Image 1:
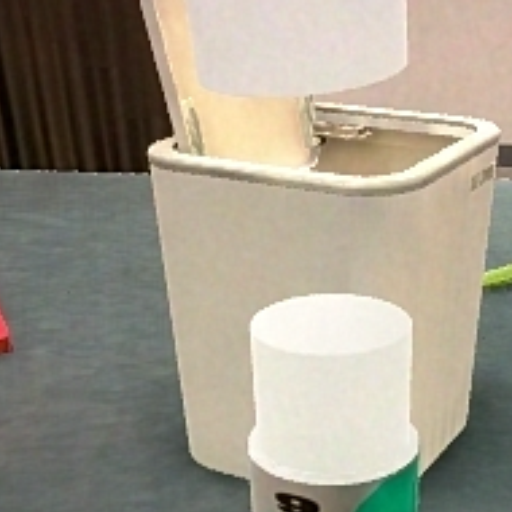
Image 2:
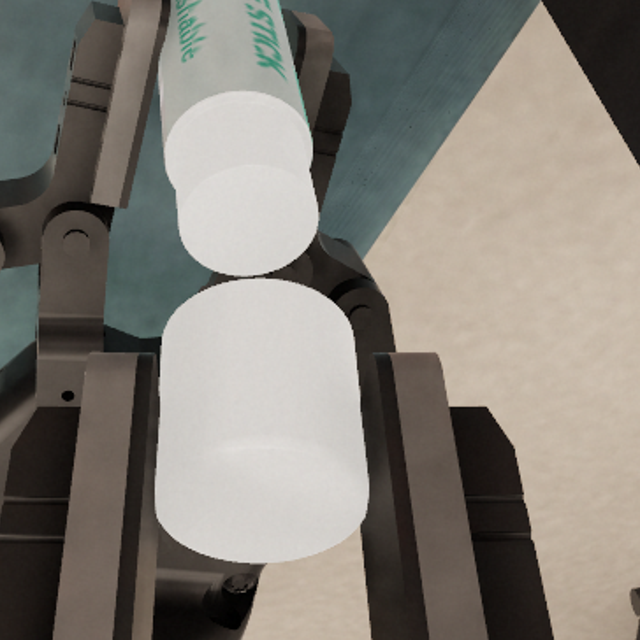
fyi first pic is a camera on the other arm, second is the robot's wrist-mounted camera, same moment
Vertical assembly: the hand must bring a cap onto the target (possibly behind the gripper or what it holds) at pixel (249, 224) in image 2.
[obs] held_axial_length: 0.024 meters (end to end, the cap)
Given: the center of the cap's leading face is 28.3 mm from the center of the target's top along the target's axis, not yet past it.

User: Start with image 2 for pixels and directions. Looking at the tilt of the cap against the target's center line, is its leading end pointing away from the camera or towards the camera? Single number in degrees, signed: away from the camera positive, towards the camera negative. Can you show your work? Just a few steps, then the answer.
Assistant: If it were straight, the cap would be seen about 46° from end-on
It's seen about 48° from end-on
Its rear end leans 48 - 46 = 2° away from the camera, so its leading end points towards the camera
Final answer: -2

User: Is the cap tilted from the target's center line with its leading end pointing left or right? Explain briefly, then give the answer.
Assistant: Leading end at [257, 346]
20 mm back along its center line: [261, 480]
If it were straight, that would be at [276, 475]
The difference has a component of 15.8 px left
At about 9.1 px/mm, that's 15.8 / 9.1 = 1.7 mm
Its rear end leans asin(1.7 / 20) = 5° that way, so its leading end points right
Final answer: Right

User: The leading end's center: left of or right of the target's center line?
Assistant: Left

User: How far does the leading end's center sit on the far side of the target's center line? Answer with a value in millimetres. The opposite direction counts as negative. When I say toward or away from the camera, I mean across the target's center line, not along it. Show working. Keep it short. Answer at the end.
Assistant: Image 2: leading end at [257, 346], target at [249, 224]
Image 1: leading end at [302, 69], target at [331, 321]
Let g be the gap along the axis, d the offset away from image 2's camera, and s the offset to the right in image 2
s ≈ -1.3 mm
In image 2 it looks 14.9 mm out along the axis: 0.63 g + 0.77 d = 14.9
In image 1 it looks 27.4 mm out along the axis: 0.93 g - 0.34 d + 0.15 s = 27.4
Solving: g = 28.3 mm, d = -3.8 mm
Final answer: -3.8
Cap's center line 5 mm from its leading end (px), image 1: [297, 20]
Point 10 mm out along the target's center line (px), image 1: [329, 241]
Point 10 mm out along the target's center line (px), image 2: [256, 270]
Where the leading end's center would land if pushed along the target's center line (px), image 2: [237, 204]
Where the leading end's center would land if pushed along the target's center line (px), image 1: [309, 312]
